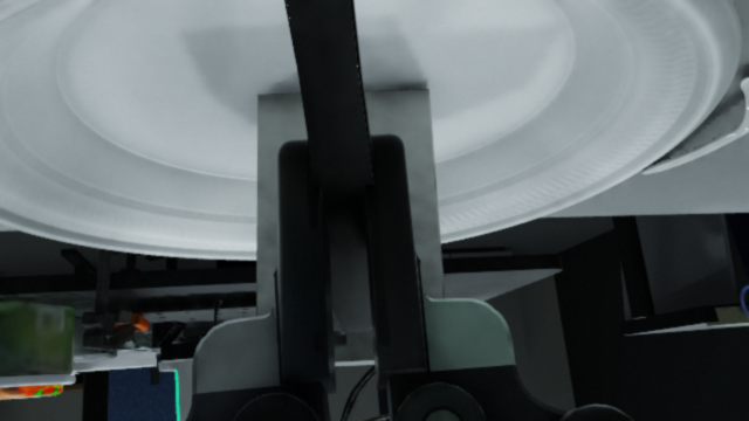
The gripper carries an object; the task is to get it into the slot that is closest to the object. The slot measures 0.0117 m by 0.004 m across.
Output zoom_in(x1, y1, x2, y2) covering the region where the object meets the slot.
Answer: zoom_in(280, 220, 460, 400)
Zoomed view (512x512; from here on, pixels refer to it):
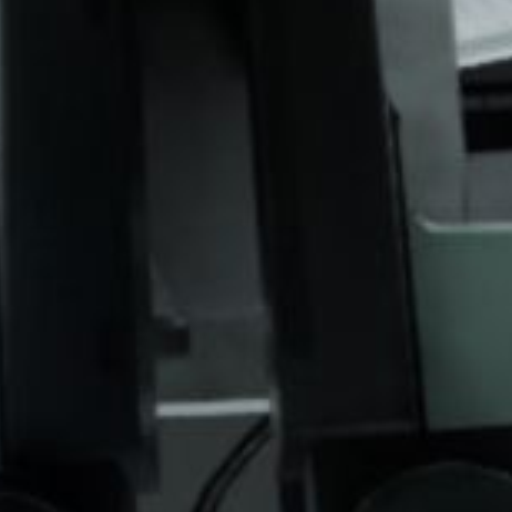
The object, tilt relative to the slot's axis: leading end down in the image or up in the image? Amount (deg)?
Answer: 15° down
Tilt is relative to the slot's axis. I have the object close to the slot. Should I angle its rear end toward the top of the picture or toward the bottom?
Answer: Bottom
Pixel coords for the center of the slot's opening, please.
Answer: x=128, y=338
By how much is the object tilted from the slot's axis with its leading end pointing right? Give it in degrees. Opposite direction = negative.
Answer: 3
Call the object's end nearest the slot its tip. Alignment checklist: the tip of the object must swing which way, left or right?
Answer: left
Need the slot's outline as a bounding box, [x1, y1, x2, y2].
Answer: [67, 315, 190, 362]
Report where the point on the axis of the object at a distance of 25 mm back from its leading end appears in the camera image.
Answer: x=202, y=194
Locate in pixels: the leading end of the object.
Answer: x=218, y=310
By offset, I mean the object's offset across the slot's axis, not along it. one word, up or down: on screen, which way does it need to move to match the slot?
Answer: down
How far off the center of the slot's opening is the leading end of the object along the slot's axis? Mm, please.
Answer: Hard to tell when looking along the axis: roughly 12 to 30 mm. A look from the side would settle it.
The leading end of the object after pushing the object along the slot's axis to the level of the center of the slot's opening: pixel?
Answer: x=219, y=328
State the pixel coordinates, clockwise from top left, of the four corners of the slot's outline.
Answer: x=67, y=320, x=188, y=315, x=190, y=357, x=68, y=362
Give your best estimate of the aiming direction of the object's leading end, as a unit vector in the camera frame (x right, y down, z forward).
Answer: [0.02, 0.51, 0.86]
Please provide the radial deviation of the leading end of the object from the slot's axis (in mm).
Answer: 8.7
